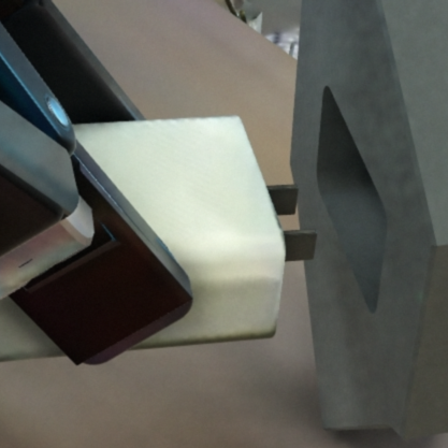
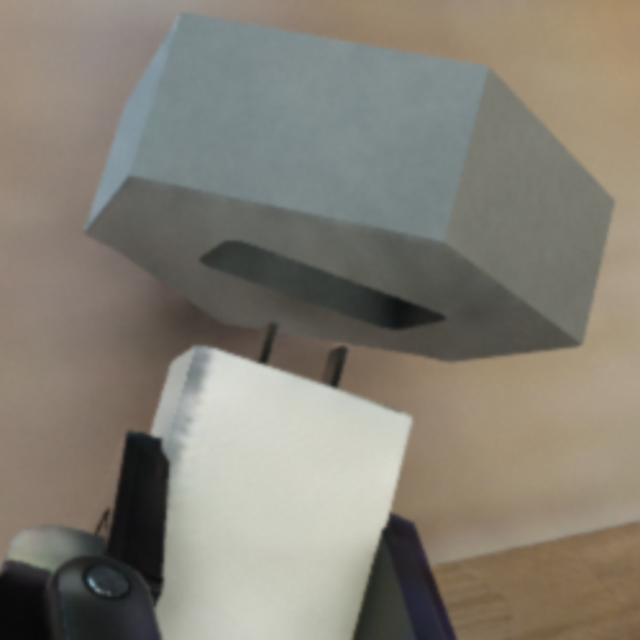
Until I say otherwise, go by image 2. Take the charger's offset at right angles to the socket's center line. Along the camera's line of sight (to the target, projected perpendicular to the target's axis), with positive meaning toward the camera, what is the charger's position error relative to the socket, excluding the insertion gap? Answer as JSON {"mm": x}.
{"mm": -4}

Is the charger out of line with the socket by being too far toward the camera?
No

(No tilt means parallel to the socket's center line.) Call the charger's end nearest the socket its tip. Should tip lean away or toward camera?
toward

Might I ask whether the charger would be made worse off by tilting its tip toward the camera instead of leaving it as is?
No
